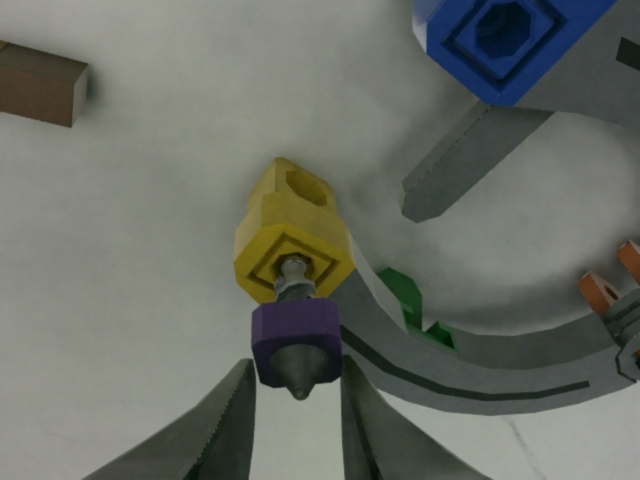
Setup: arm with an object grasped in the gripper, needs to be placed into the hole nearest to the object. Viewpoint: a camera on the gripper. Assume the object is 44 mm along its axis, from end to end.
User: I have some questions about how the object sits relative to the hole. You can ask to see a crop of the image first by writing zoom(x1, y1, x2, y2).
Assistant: zoom(200, 190, 360, 350)
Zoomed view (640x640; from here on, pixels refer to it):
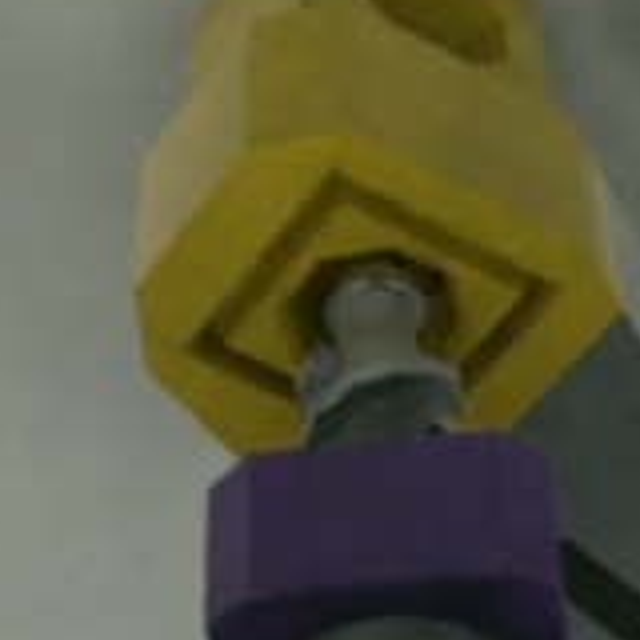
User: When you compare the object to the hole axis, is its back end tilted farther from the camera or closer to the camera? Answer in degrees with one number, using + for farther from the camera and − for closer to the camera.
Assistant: 4
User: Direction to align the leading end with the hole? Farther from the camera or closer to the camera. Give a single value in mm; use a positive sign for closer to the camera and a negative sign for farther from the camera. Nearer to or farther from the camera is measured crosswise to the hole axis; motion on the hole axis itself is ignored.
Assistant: -4
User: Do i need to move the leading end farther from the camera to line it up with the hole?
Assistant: Yes
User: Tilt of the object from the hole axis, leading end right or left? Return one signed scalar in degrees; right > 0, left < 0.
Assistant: -1
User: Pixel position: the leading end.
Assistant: (374,286)
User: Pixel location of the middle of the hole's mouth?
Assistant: (374,321)
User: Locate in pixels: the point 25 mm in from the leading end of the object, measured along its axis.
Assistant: (389,567)
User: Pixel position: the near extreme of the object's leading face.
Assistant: (373,254)
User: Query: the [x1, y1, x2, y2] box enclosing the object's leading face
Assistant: [330, 254, 418, 316]
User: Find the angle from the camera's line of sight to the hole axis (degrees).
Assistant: 42°
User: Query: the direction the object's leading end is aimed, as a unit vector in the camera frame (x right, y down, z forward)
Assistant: [-0.07, -0.68, 0.73]
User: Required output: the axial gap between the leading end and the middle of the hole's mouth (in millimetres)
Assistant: 1 mm
